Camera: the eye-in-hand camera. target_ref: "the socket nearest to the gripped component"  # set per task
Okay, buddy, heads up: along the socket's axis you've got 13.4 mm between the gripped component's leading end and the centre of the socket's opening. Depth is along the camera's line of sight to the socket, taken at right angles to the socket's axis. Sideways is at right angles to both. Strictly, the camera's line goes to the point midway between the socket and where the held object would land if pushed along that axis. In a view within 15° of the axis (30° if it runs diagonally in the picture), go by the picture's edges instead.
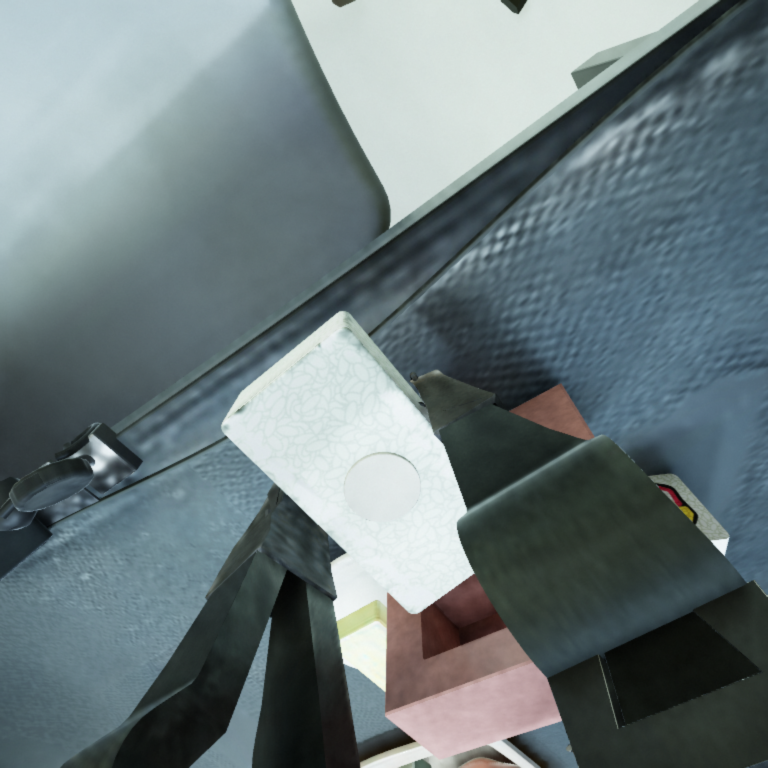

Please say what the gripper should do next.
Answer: Swing the gripped component's back end 6° to the near side, pivoting on its leading end. Twist it 11° clockwise, as seen from its back end. Move the gripped component 4.4 mm left and 3.2 mm to the near side. Then slide it straight in.

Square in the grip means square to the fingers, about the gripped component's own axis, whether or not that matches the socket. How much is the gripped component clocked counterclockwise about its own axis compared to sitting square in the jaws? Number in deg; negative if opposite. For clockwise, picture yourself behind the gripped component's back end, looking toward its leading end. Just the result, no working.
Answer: 7

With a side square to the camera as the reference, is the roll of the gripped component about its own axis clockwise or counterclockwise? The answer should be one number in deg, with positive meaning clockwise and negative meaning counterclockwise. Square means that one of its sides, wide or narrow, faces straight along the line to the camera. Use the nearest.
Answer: 16

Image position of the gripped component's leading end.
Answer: (459, 552)

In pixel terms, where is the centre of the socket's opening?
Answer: (478, 597)

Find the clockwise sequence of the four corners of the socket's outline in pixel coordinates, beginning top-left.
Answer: (419, 589), (530, 539), (553, 609), (423, 660)

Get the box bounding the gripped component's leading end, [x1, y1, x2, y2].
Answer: [404, 493, 526, 618]

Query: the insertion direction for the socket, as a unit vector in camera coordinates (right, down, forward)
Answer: [0.58, 0.72, 0.38]

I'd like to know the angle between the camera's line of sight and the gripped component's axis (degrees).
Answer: 54°

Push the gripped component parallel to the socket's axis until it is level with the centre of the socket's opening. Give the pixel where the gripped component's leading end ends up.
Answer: (483, 580)

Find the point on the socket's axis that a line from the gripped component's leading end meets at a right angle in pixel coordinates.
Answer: (453, 570)

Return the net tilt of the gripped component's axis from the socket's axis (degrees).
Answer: 6°
